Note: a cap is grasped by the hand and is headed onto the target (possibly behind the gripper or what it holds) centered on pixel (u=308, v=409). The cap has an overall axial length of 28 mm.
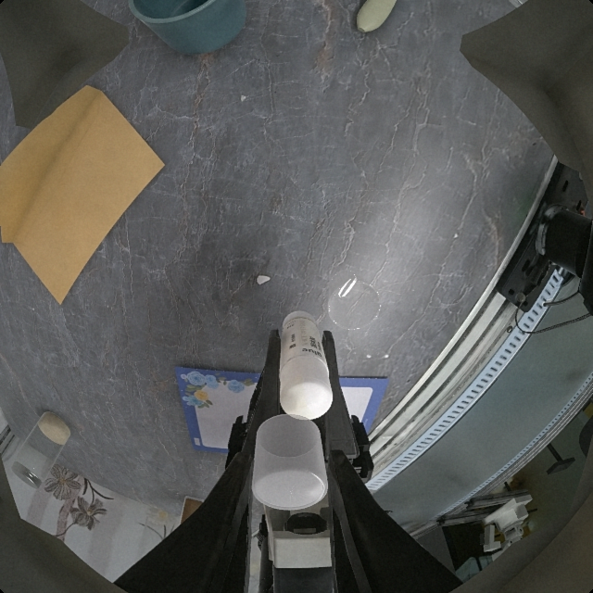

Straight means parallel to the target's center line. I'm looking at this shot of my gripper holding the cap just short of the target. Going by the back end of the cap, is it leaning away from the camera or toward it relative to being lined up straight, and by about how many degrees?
Toward the camera, 10°
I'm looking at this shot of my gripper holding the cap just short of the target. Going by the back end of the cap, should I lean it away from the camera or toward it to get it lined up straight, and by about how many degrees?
Away from the camera, 10°
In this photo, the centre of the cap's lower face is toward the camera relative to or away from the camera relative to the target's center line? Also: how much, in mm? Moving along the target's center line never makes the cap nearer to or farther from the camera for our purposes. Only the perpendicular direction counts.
1 mm away
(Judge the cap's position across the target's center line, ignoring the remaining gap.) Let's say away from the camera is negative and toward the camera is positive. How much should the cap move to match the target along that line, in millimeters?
+1 mm
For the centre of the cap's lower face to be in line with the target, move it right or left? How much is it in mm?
9 mm right
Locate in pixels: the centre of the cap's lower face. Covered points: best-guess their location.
(288, 437)
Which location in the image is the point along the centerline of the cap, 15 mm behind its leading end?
(289, 464)
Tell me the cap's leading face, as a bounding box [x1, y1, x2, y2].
[256, 413, 320, 458]
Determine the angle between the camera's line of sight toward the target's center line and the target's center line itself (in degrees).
49
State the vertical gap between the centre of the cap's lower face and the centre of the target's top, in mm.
14
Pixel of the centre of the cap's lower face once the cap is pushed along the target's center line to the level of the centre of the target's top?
(288, 412)
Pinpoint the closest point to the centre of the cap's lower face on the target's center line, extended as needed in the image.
(310, 434)
